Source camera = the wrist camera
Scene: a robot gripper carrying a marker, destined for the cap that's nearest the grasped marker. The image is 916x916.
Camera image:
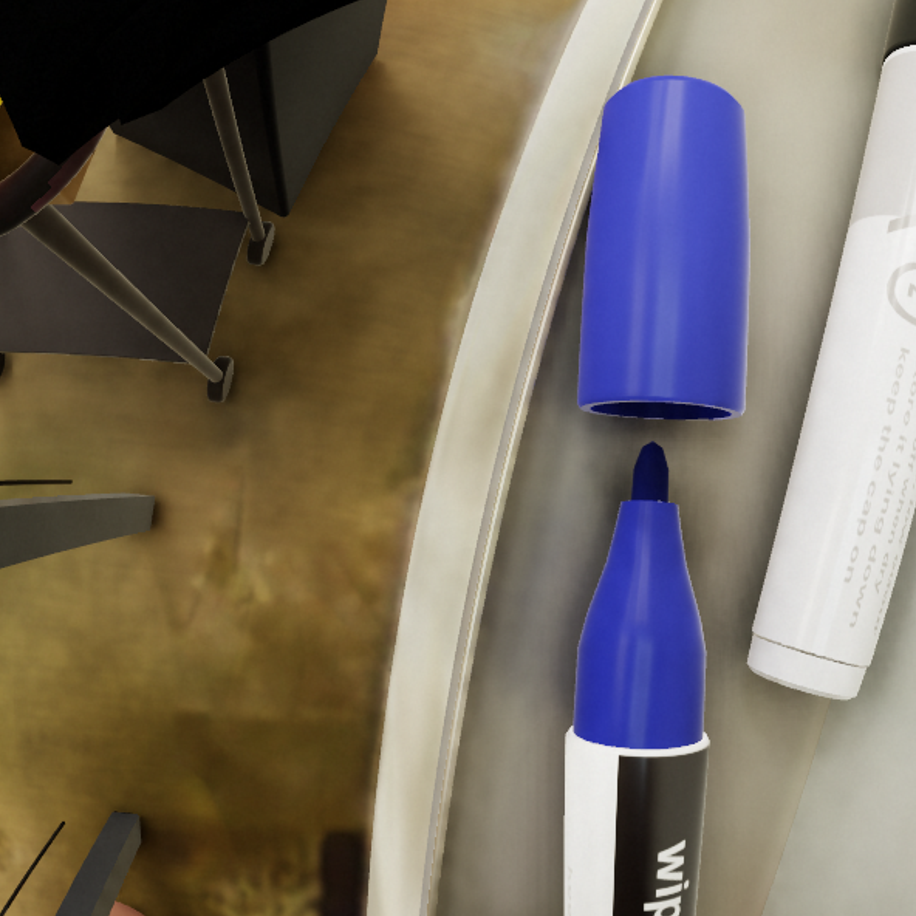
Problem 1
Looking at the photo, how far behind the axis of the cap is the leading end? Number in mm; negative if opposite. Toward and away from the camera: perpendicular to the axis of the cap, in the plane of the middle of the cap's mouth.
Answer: 5.0

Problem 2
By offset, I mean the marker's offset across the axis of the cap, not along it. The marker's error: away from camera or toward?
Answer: Away from the camera.

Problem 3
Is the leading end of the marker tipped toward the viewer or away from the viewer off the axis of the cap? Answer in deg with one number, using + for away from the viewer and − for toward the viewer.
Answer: 7

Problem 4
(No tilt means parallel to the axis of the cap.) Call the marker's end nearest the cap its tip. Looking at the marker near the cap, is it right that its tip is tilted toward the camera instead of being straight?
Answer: No

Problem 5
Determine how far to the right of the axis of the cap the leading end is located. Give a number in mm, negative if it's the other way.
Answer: -0.8

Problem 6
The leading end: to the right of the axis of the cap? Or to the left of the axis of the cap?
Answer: Left

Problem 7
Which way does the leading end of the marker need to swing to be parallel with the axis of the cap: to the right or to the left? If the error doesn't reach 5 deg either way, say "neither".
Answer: neither
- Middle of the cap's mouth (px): (660, 410)
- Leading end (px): (652, 440)
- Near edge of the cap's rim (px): (661, 402)
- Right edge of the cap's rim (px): (731, 414)
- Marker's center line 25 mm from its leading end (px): (641, 653)
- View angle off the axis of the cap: 84 deg
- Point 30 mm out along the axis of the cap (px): (649, 675)
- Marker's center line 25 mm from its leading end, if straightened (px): (644, 648)
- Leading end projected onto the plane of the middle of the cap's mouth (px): (653, 415)
